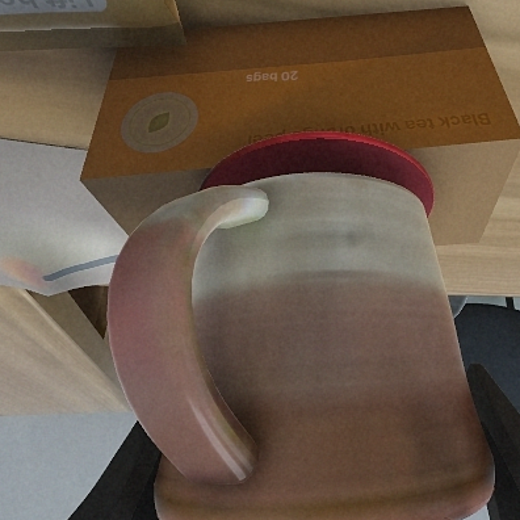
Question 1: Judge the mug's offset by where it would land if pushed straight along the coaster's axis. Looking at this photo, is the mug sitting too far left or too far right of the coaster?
It's sitting too far left.
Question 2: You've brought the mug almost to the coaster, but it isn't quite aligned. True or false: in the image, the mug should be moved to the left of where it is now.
False
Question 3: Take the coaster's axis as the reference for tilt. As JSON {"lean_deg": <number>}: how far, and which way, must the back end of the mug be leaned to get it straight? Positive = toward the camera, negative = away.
{"lean_deg": 8.9}
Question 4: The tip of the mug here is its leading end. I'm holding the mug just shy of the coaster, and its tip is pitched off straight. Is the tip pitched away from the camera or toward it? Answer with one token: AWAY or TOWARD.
TOWARD
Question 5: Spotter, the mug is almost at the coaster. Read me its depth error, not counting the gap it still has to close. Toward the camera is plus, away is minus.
+15 mm
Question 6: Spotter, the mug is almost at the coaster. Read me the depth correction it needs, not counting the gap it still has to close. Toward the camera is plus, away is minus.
-15 mm
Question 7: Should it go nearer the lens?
No
